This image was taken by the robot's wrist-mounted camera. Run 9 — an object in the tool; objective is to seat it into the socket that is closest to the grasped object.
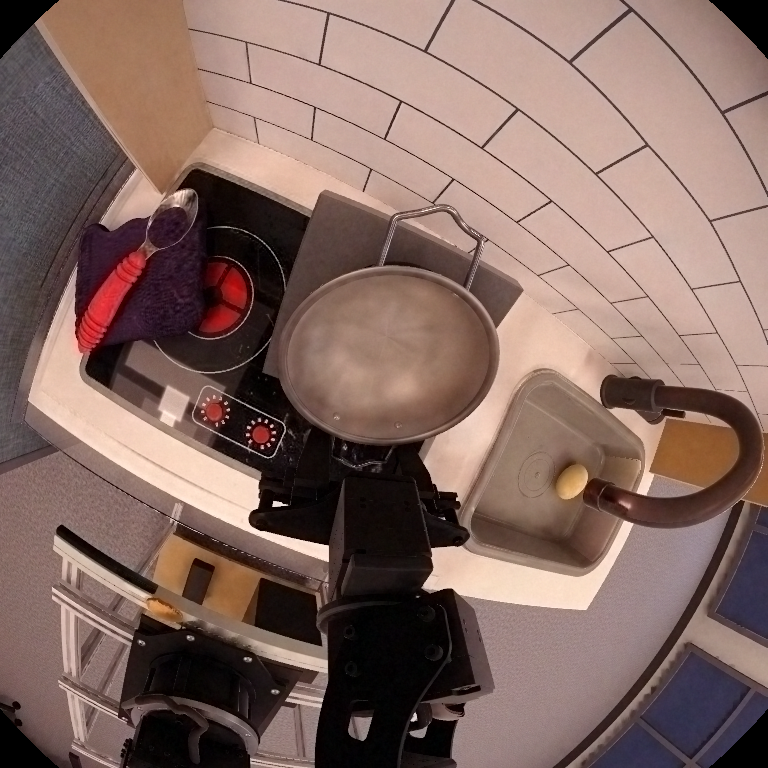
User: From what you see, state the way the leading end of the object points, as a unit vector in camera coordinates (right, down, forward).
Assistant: [-0.04, -0.65, 0.76]
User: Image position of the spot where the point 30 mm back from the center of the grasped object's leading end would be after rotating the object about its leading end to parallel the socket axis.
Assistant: (383, 371)
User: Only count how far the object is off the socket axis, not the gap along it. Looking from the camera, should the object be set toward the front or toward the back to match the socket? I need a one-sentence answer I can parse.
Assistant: It should be set toward the back.
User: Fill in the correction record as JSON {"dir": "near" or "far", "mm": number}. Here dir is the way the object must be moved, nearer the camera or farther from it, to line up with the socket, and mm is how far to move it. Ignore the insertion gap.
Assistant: {"dir": "far", "mm": 6}
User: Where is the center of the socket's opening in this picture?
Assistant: (395, 325)
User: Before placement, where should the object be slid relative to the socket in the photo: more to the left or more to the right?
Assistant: It should be slid more to the right.
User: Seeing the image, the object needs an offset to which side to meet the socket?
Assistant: The right
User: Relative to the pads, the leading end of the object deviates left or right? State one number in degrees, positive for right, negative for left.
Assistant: 0.0
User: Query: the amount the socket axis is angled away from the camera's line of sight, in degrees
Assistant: 30.3°
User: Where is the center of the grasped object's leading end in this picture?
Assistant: (386, 335)
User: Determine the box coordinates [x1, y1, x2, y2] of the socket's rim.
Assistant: [327, 261, 463, 378]
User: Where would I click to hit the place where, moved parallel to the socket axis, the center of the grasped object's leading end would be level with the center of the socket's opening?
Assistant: (387, 316)
